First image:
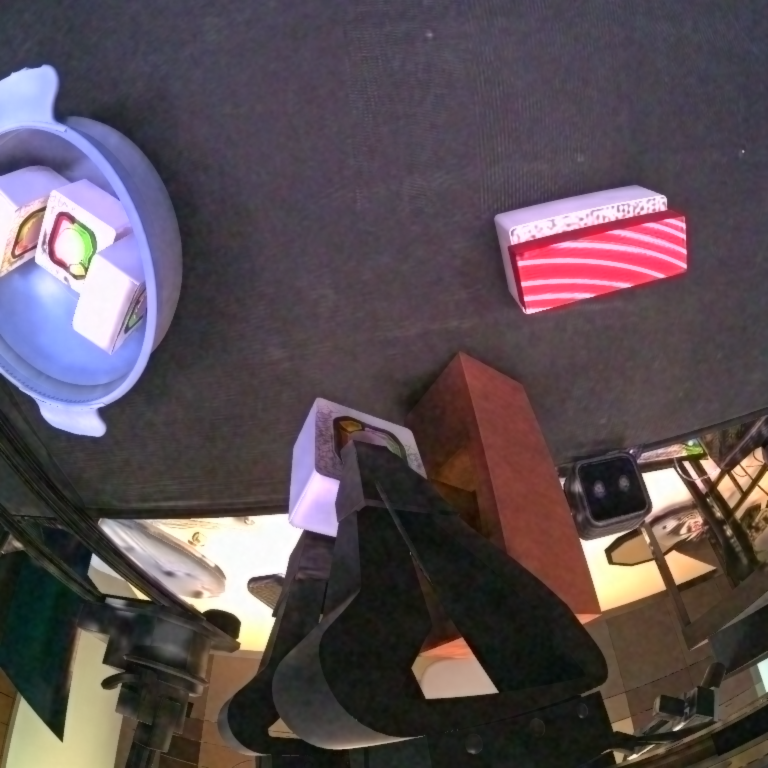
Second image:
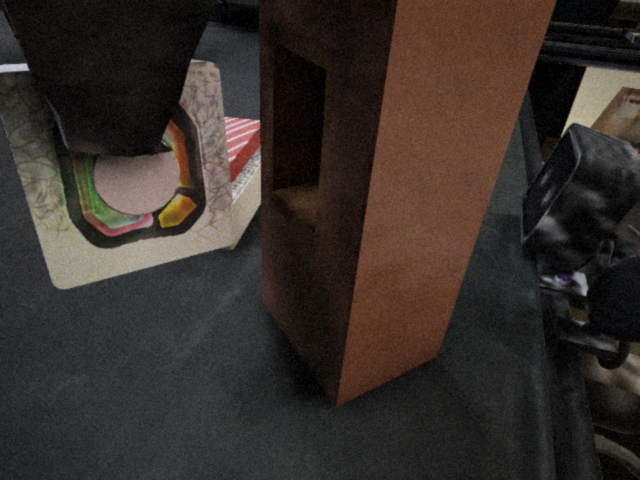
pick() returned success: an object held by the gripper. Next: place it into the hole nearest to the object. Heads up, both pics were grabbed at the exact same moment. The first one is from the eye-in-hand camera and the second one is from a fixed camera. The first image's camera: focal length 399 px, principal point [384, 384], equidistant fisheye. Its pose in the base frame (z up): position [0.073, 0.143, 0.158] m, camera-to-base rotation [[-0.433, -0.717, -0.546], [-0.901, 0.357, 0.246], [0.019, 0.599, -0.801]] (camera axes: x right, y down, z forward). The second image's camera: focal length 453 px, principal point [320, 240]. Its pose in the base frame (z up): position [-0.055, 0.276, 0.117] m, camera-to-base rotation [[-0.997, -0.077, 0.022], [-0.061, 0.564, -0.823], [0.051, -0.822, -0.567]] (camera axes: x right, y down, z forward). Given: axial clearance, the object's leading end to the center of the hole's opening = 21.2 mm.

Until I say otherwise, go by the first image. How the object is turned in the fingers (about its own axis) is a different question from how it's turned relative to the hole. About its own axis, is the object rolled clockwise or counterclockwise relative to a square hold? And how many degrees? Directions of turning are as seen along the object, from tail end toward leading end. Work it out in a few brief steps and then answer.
Across its leading end, its midline runs from [391, 508] to [422, 463]
Square in the fingers, that would run from [391, 505] to [423, 465]
So it's rolled about 6° counterclockwise
Final answer: counterclockwise, 6°
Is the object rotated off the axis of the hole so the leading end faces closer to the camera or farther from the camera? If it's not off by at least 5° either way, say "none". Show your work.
If it were straight, the object would be seen about 64° from end-on
It's seen about 63° from end-on
Its tail end leans 64 - 63 = 1° closer to the camera, so its leading end points farther from the camera
Final answer: none
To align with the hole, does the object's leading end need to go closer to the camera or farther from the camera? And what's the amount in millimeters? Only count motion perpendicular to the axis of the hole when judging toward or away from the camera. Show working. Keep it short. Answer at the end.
The first image: leading end at [406, 486], hole at [453, 503]
The second image: leading end at [209, 150], hole at [295, 141]
Let g be the gap along the axis, d the offset away from the first image's camera, and s the offset downward in the first image
s ≈ -0.5 mm
In the first image it looks 16.7 mm out along the axis: 0.83 g + 0.55 d = 16.7
In the second image it looks -1.5 mm across the axis (down is positive): 0.93 d - 0.36 s = -1.5
Solving: g = 21.3 mm, d = -1.8 mm
Final answer: farther, 1.8 mm
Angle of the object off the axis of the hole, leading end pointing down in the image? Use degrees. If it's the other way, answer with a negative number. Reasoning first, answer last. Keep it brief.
Leading end at [406, 486]
30 mm back along its center line: [323, 462]
If it were straight, that would be at [324, 458]
The difference has a component of 4.8 px down in the image
At about 3.19 px/mm, that's 4.8 / 3.19 = 1.5 mm
Its tail end leans asin(1.5 / 30) = 3° that way, so its leading end points up in the image
Final answer: -3
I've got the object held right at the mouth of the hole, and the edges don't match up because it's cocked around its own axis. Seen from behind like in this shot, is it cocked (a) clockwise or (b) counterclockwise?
b
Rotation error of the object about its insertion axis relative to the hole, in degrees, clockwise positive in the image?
-12
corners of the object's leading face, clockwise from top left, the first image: [411, 429], [436, 505], [400, 550], [384, 472]
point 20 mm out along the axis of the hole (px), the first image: [407, 488]
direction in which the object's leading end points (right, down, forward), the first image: [0.88, 0.34, 0.32]
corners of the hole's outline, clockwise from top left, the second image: [273, 41], [327, 70], [315, 234], [272, 190]
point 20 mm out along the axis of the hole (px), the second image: [217, 155]
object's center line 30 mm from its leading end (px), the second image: [63, 172]
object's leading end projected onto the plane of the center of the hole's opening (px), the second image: [291, 135]
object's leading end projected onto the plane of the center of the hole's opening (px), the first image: [456, 503]
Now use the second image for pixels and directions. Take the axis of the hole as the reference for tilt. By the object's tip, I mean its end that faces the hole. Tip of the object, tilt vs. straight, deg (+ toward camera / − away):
-3°
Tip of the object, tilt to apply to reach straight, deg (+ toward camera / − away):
3°
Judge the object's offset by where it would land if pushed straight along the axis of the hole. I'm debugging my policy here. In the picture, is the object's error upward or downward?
Upward
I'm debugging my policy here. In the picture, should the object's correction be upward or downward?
Downward
